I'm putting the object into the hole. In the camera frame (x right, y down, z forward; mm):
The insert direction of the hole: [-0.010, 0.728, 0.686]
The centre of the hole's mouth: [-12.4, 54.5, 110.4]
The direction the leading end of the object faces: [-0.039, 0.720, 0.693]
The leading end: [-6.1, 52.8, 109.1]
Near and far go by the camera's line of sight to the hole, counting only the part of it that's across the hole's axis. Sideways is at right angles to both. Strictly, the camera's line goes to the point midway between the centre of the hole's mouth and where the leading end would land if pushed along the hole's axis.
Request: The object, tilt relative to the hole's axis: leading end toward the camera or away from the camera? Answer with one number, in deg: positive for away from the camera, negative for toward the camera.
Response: 1
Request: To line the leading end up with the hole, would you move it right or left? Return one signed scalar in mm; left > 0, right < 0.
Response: 6
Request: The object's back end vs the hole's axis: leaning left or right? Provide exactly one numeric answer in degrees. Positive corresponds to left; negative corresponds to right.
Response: -1
